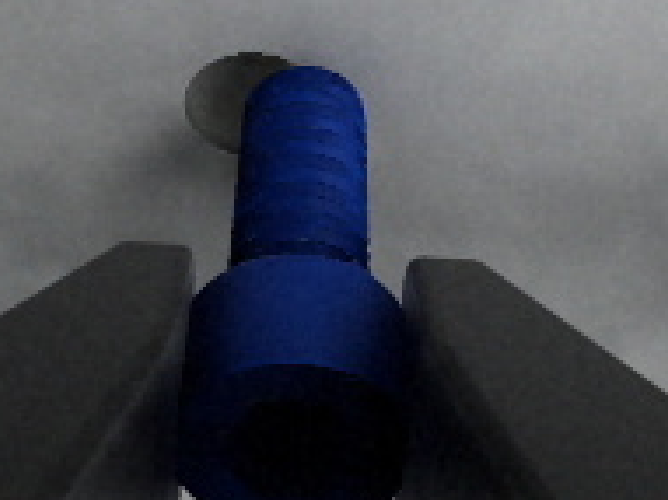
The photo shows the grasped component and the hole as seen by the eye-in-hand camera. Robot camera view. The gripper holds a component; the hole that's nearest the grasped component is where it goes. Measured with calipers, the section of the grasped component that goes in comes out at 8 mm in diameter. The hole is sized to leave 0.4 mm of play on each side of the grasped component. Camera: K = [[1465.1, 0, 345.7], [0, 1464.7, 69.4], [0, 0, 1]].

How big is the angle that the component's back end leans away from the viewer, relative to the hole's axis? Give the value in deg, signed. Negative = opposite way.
-6
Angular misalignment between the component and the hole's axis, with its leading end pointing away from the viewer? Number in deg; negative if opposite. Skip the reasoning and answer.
+6
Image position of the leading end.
[304, 116]
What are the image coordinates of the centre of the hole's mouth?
[253, 107]
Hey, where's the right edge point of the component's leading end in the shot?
[366, 120]
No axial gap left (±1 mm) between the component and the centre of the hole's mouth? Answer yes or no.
Yes
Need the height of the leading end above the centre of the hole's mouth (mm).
0.8
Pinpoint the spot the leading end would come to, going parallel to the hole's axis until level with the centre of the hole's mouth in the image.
[304, 108]
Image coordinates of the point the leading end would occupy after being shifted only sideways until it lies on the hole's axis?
[252, 115]
